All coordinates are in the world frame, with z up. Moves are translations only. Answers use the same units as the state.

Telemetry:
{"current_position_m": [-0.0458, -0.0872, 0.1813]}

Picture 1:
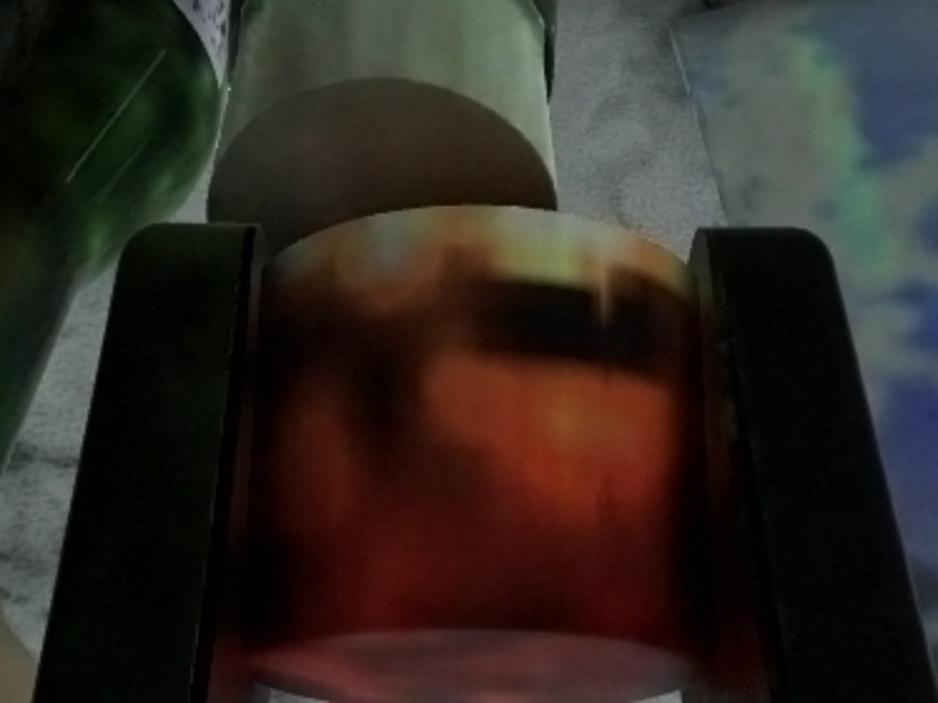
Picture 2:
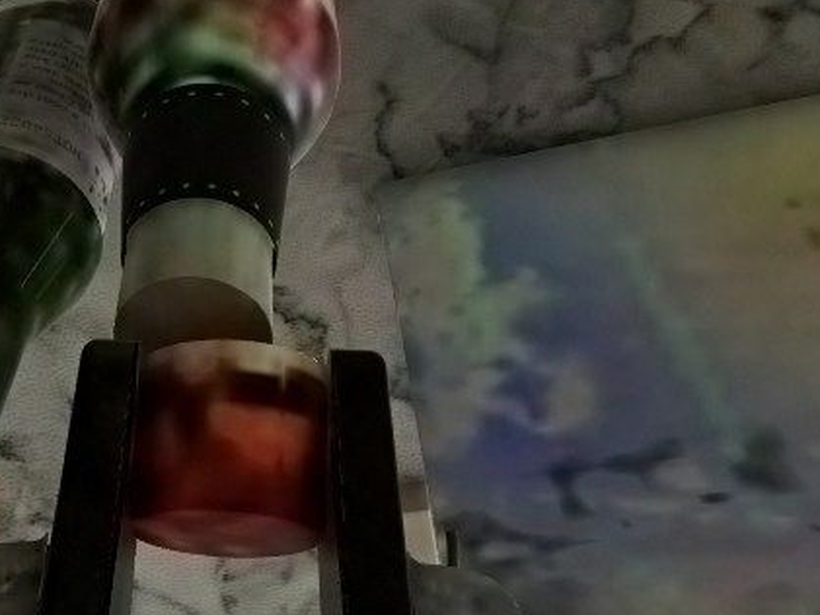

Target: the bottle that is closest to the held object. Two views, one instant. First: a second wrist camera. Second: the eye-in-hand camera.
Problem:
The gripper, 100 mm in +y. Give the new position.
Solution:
[-0.0458, 0.0128, 0.1813]
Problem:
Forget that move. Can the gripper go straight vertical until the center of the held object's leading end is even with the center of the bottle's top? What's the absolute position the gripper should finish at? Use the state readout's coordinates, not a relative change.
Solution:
[-0.0458, -0.0872, 0.1734]
